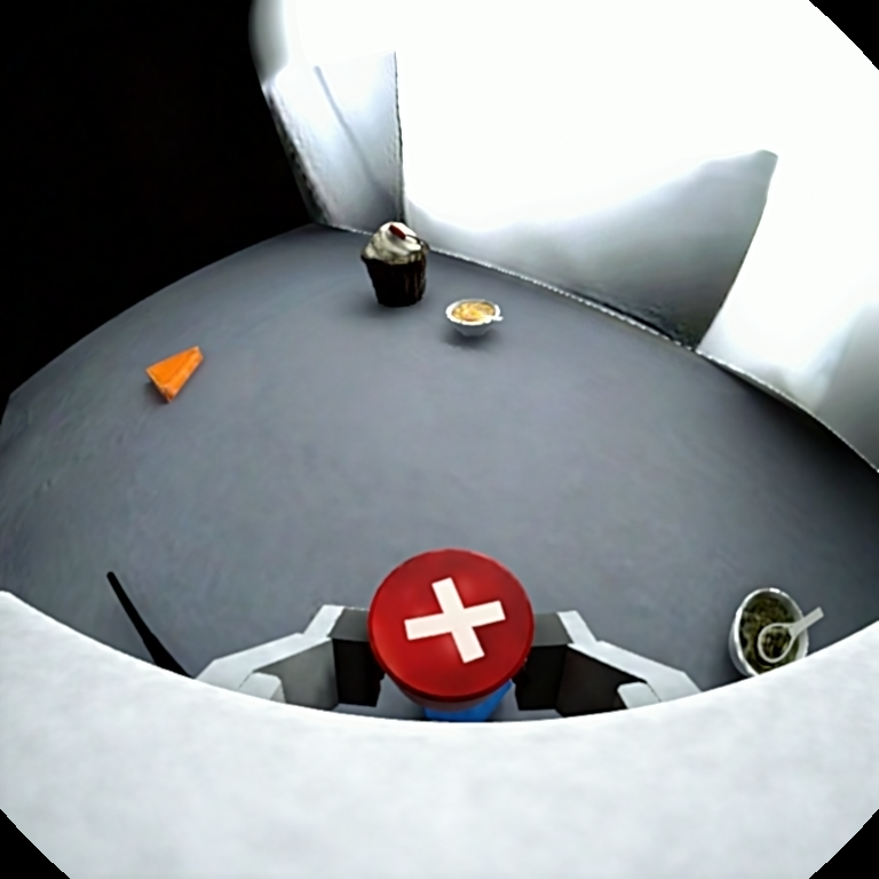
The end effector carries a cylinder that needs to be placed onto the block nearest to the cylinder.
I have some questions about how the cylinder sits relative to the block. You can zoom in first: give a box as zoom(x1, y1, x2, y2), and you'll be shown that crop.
zoom(350, 580, 550, 780)
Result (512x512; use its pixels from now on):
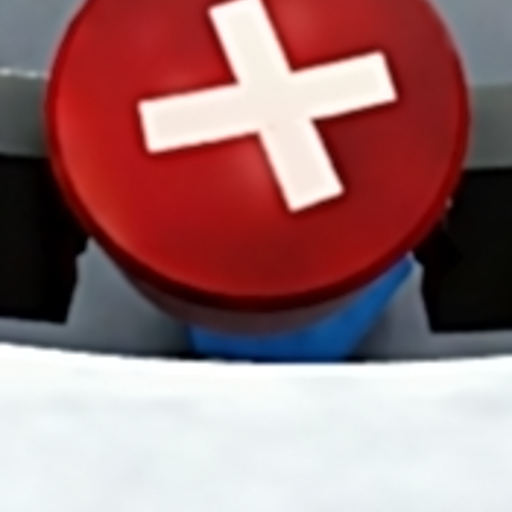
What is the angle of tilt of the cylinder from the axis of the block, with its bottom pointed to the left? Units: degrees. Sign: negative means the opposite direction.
4
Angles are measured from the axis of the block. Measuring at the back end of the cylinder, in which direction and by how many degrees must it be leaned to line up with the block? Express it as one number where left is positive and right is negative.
+4°
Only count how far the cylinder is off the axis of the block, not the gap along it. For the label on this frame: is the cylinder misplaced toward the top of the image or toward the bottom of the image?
Top
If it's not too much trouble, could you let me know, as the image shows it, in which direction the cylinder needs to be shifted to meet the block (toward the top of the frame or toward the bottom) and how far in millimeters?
Toward the bottom of the frame, 2.6 mm
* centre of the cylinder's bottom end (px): [251, 188]
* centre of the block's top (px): [281, 253]
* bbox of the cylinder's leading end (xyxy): [95, 47, 407, 337]
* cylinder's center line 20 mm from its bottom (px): [255, 138]
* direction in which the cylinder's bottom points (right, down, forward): [0.00, 0.68, 0.73]
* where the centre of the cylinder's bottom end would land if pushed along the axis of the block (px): [263, 234]
